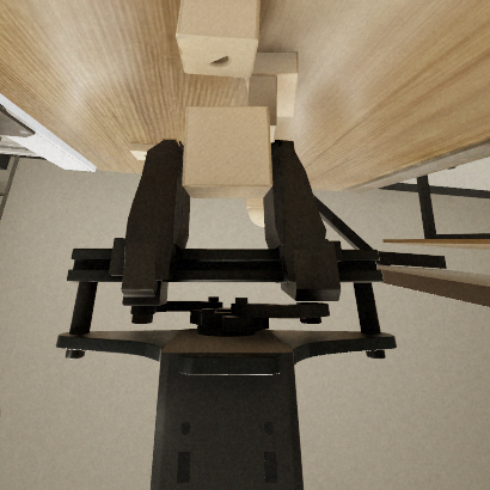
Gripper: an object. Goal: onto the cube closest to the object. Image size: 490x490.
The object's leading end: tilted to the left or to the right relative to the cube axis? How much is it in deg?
left, 4 degrees

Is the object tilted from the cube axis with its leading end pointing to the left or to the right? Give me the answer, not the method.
left

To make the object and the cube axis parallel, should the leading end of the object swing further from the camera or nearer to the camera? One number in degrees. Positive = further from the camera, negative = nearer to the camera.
-1

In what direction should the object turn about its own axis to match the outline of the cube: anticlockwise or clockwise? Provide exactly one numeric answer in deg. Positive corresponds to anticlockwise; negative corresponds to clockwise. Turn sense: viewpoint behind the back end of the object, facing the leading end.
-1

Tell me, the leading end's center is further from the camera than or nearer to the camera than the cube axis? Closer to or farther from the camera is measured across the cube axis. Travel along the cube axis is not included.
further

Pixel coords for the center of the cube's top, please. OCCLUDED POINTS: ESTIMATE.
(217, 59)

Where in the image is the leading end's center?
(227, 120)

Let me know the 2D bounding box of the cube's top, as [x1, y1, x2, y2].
[175, 35, 259, 79]

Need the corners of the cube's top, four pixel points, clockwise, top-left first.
(175, 35), (259, 41), (251, 79), (183, 74)

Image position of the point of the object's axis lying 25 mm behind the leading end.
(227, 180)

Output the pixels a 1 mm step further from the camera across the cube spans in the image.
1.3

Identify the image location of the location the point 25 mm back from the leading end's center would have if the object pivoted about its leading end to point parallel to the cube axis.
(223, 180)

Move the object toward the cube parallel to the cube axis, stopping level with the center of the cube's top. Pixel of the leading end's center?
(231, 69)
